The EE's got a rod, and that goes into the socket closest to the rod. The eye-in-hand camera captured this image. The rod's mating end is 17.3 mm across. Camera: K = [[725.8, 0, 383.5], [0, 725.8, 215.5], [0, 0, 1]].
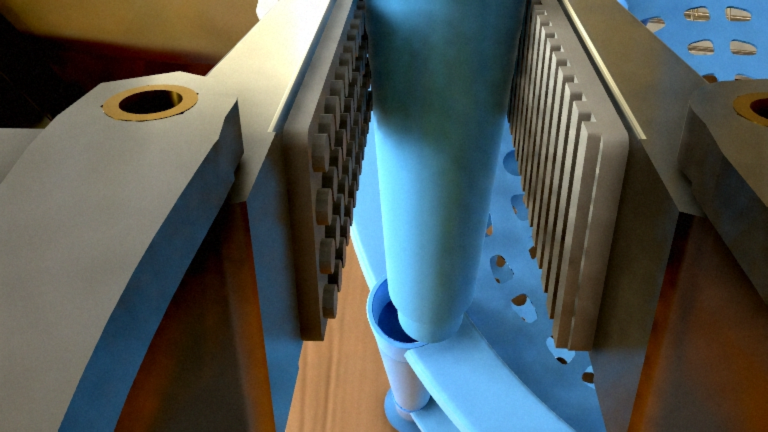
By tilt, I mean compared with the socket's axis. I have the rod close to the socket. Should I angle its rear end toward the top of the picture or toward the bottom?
Bottom
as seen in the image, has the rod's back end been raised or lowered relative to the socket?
it's been raised.
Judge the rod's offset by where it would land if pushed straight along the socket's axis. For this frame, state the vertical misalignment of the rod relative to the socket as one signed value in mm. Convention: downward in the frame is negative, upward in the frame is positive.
-3 mm
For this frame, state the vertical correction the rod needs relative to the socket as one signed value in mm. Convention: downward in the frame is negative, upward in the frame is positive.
+3 mm
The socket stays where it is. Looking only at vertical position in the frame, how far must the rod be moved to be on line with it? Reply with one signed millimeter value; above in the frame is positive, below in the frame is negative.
+3 mm
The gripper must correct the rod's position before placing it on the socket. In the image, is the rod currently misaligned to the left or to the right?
To the right
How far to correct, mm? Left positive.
6 mm
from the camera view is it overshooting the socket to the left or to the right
to the right
